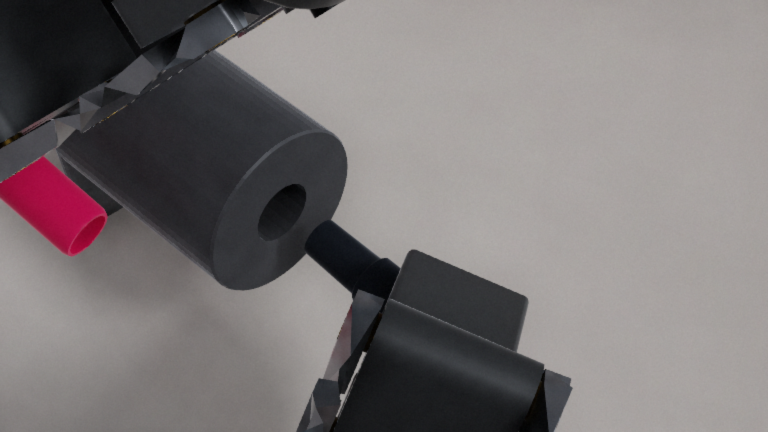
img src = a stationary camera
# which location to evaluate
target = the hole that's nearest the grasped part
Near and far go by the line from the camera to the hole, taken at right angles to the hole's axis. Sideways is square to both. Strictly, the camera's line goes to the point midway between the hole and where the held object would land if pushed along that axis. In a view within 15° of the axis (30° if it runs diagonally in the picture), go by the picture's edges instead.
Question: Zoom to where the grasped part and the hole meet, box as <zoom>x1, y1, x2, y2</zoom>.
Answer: <zoom>210, 130, 390, 310</zoom>
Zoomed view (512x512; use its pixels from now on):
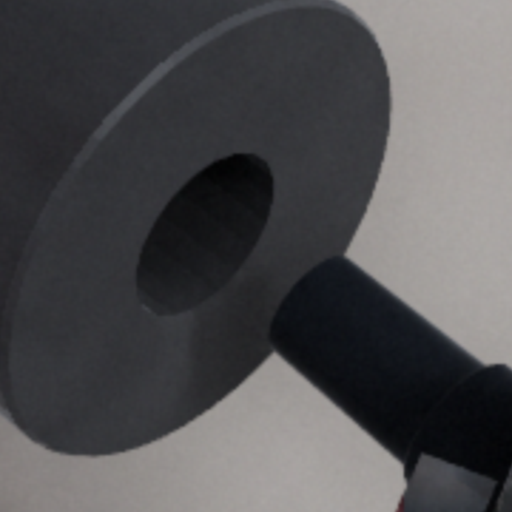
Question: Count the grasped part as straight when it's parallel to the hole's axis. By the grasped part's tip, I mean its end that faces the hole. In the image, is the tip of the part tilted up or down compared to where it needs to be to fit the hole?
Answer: up
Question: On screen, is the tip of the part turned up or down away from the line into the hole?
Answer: up
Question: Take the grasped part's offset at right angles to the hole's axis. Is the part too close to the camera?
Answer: No.
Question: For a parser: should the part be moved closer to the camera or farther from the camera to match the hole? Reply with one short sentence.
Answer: It should be moved closer to the camera.
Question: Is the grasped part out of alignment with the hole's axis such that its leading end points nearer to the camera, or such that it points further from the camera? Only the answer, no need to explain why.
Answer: nearer
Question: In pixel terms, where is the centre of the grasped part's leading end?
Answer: (311, 304)
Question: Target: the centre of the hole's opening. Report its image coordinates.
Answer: (205, 234)
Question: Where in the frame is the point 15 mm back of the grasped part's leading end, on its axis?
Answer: (470, 436)
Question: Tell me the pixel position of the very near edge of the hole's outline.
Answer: (165, 205)
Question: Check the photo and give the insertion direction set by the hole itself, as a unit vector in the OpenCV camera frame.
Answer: [-0.72, -0.52, 0.47]
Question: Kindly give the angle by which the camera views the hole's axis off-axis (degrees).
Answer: 59 degrees
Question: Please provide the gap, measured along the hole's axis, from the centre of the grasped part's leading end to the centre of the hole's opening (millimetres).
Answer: 8.1 mm
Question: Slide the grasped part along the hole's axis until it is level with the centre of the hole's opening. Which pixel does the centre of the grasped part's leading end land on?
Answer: (227, 241)
